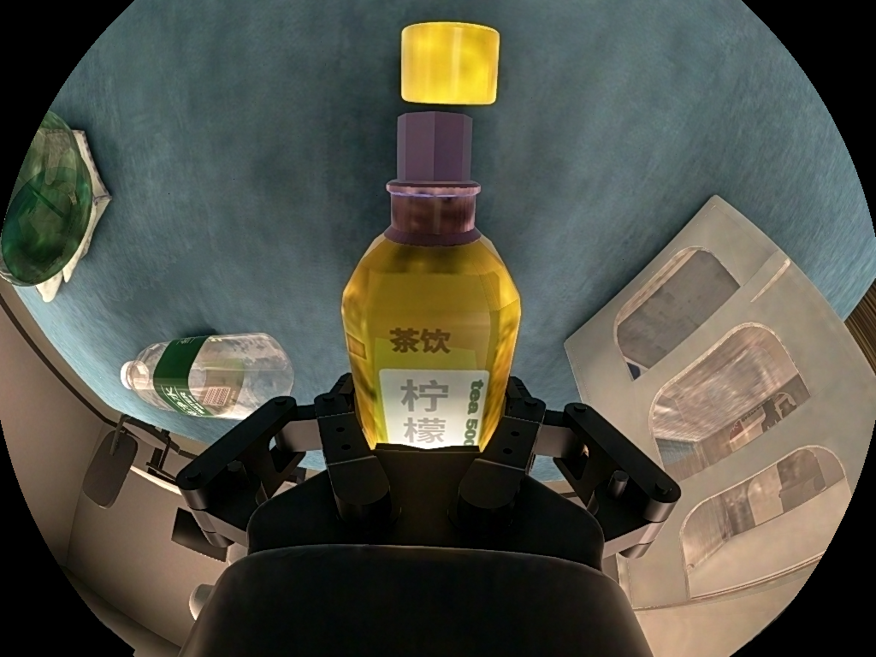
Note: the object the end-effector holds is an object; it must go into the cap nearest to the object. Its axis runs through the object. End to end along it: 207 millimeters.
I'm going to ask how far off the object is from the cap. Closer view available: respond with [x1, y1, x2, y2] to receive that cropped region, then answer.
[310, 60, 600, 350]
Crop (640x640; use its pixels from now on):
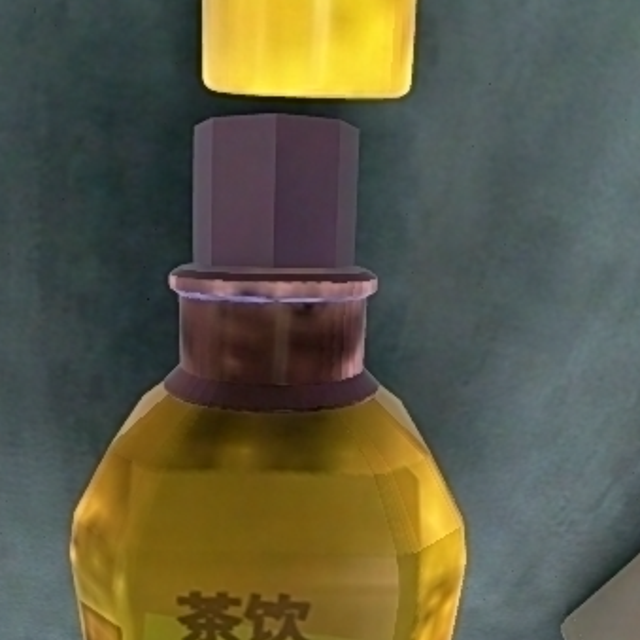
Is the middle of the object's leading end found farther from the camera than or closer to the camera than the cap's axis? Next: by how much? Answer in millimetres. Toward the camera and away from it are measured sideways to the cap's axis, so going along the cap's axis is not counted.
Hard to tell from this view: somewhere between 11.0 mm closer and 3.0 mm farther. A closer look or another angle would help.
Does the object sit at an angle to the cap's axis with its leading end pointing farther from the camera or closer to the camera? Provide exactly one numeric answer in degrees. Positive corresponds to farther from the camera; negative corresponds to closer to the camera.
15
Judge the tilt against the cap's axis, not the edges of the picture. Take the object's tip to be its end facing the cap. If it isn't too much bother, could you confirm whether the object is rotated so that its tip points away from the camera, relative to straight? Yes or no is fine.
Yes
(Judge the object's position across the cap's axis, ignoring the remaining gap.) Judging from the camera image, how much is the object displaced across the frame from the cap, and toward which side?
4.2 mm toward the left
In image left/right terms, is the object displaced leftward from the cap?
Yes
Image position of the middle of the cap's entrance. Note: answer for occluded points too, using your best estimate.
(306, 88)
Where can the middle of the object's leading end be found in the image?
(276, 124)
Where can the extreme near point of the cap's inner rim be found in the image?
(308, 97)
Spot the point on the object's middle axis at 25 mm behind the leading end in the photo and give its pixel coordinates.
(273, 282)
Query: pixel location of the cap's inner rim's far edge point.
(305, 82)
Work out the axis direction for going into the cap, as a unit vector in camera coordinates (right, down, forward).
[0.02, -0.68, -0.74]
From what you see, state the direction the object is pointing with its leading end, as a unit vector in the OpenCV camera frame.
[0.02, -0.85, -0.53]
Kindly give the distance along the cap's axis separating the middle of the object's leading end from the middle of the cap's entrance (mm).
5.8
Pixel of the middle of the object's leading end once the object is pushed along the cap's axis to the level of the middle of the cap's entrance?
(277, 88)
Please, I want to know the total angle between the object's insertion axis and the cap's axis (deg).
15
